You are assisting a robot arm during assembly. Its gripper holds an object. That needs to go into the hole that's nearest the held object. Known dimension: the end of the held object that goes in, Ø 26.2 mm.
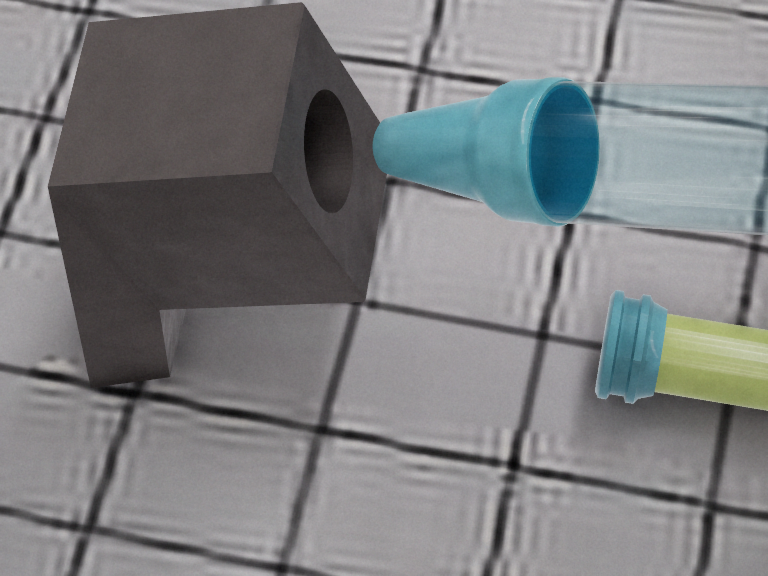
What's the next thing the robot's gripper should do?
Swing the object's rear end 5 degrees up in the image and 13 degrees away from the camera, pivoting on its leading end. Move the object 1 mm down in the image and 7 mm towards the camera. Then push it straight in.
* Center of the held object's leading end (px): [385, 145]
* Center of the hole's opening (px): [329, 151]
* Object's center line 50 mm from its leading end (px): [582, 153]
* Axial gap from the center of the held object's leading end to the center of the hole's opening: 11 mm
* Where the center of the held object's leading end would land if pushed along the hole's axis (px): [340, 148]
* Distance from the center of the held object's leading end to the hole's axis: 7 mm
